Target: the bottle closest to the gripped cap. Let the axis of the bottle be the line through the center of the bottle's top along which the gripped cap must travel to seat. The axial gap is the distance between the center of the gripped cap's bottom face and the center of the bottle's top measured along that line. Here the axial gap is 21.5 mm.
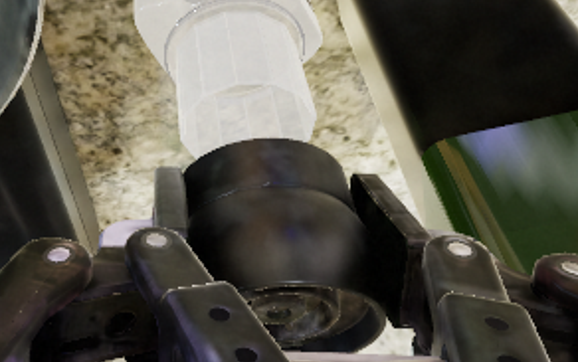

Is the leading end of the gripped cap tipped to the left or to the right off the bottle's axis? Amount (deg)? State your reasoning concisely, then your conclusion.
Leading end at (259, 191)
30 mm back along its center line: (276, 294)
If it were straight, that would be at (277, 294)
The difference has a component of 1.8 px to the left
At about 4.16 px/mm, that's 1.8 / 4.16 = 0.4 mm
Its rear end leans asin(0.4 / 30) = 1° that way, so its leading end points to the right
Answer: right, 1 degree

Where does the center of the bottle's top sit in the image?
(246, 128)

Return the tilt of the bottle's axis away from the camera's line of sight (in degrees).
50 degrees

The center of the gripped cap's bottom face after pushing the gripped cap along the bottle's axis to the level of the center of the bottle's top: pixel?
(248, 132)
